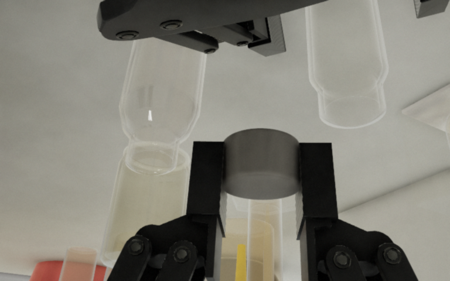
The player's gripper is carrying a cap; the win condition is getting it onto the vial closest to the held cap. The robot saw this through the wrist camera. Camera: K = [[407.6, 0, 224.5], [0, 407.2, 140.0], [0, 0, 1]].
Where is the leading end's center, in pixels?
(260, 144)
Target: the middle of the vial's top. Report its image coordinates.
(353, 117)
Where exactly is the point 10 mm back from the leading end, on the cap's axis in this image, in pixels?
(260, 180)
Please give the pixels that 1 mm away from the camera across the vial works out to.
2.1
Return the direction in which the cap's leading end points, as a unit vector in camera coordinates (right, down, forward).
[0.05, -0.90, 0.43]
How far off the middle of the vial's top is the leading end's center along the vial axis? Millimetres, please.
4.7 mm
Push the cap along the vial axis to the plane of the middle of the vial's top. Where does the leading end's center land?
(260, 129)
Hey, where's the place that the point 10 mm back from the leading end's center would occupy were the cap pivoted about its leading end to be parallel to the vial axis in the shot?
(260, 179)
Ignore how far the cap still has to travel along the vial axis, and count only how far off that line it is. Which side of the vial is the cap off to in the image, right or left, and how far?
Left, 23.6 mm
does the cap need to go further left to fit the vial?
no
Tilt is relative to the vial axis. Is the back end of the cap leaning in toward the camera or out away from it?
away
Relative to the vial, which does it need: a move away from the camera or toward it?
toward
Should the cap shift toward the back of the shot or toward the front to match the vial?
Toward the front
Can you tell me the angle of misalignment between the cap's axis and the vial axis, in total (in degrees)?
3
